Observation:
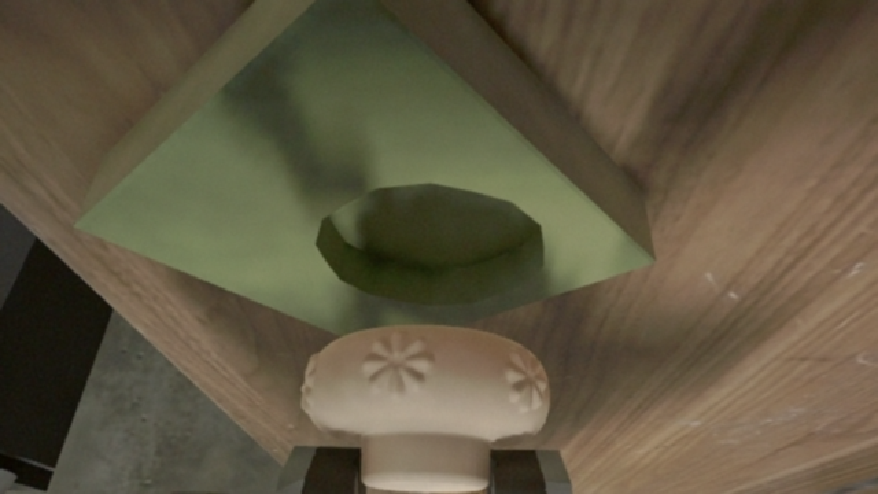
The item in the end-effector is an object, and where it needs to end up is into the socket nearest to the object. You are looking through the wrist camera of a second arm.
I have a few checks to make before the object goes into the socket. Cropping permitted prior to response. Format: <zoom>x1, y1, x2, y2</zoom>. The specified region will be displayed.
<zoom>210, 14, 690, 494</zoom>
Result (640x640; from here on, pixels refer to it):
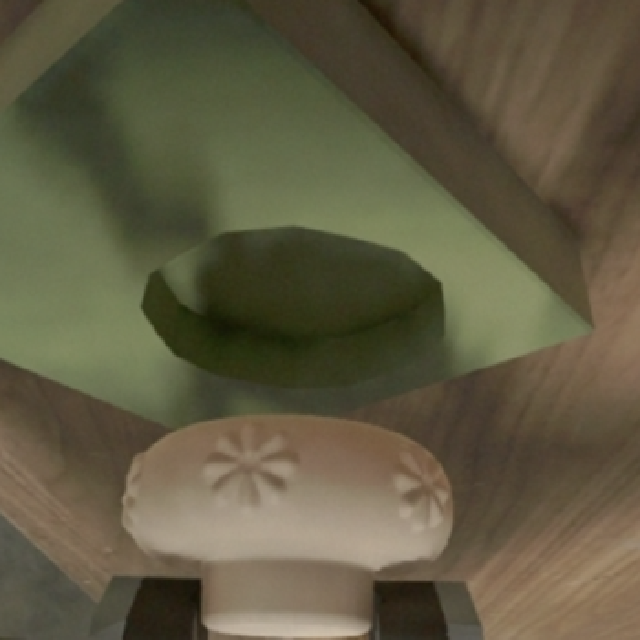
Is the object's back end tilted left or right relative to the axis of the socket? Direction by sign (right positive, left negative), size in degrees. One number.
0
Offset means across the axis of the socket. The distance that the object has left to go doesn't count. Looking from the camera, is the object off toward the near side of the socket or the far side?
Far side
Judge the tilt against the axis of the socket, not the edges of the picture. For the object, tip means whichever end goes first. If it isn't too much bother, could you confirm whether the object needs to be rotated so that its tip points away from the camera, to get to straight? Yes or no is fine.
Yes
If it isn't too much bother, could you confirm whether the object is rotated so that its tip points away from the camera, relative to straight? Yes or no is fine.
No
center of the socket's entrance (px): (295,321)
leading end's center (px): (292,456)
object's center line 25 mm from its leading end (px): (286,616)
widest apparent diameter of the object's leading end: 281 px
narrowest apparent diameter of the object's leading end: 83 px
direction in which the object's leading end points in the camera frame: [0.03, -0.89, 0.46]
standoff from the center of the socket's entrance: 23.1 mm
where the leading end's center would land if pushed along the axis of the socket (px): (297,336)
